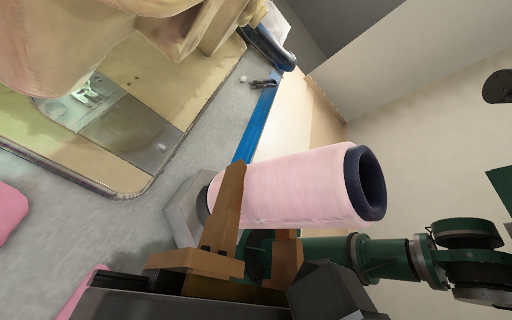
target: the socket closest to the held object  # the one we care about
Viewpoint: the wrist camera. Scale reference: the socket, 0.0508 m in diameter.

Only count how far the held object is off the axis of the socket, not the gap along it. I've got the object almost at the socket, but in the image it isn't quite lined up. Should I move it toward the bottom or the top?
bottom

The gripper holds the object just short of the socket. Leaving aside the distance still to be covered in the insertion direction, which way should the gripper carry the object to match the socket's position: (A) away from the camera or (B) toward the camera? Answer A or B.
A

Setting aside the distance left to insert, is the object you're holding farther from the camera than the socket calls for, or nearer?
Nearer

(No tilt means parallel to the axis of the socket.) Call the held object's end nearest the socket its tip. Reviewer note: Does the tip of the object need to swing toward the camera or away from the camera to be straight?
The tip needs to swing 4° toward the camera.

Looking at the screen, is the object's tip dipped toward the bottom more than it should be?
No
